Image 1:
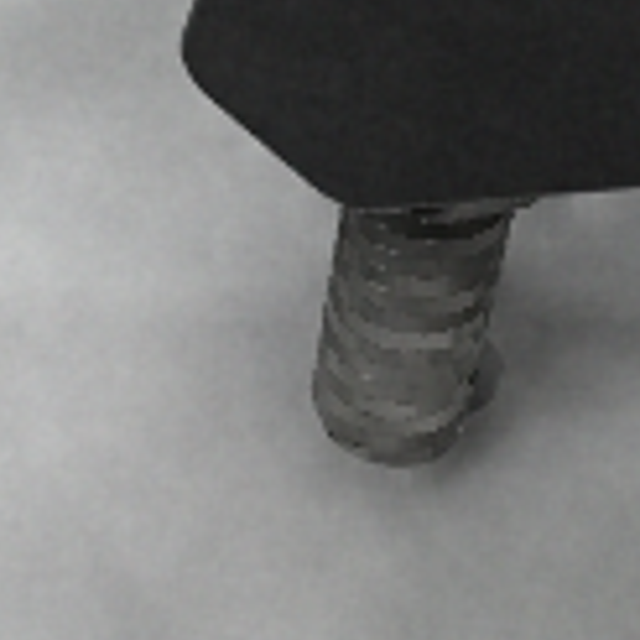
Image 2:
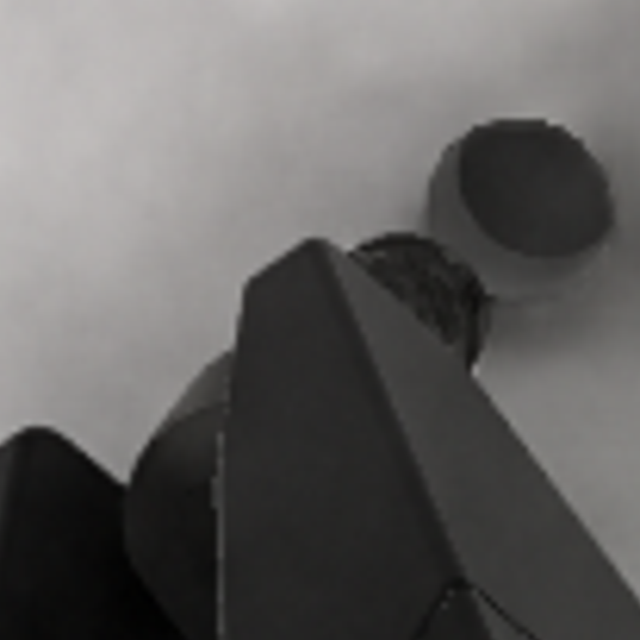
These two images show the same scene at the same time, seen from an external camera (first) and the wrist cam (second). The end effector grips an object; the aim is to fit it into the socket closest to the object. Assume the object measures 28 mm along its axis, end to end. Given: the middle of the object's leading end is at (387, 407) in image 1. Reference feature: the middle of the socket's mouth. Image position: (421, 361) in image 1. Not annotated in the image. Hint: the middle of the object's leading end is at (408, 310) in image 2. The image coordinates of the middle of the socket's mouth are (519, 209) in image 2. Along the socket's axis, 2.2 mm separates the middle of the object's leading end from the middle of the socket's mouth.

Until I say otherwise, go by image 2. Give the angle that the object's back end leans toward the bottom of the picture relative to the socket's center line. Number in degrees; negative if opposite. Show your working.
Leading end at (408, 310)
10 mm back along its center line: (362, 383)
If it were straight, that would be at (372, 360)
The difference has a component of 24.1 px toward the bottom of the picture
At about 21.24 px/mm, that's 24.1 / 21.24 = 1.1 mm
Its back end leans asin(1.1 / 10) = 6° that way, so its leading end points toward the top of the picture
Final answer: 6

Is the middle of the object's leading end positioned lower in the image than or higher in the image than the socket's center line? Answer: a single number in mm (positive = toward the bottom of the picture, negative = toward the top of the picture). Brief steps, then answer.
Leading end at (408, 310), socket at (519, 209)
Gap along the axis ≈ 2.2 mm
Pushed straight in, it lands at (415, 299)
Its miss has a component of 95.1 px toward the bottom of the picture
Scale that way ≈ 20.24 px/mm
Offset = 95.1 / 20.24 = 4.7 mm
Final answer: 4.7

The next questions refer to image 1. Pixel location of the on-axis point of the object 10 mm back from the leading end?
(413, 276)

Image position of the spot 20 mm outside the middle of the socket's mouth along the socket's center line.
(472, 59)

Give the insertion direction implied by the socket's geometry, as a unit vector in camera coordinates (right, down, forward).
[-0.04, 0.75, 0.66]

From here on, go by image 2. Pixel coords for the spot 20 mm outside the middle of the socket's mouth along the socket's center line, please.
(455, 305)

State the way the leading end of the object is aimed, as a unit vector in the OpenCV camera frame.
[0.27, -0.26, 0.93]

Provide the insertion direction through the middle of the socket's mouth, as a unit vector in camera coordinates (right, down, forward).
[0.22, -0.15, 0.96]

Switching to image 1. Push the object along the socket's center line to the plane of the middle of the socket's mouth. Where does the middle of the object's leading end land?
(382, 438)
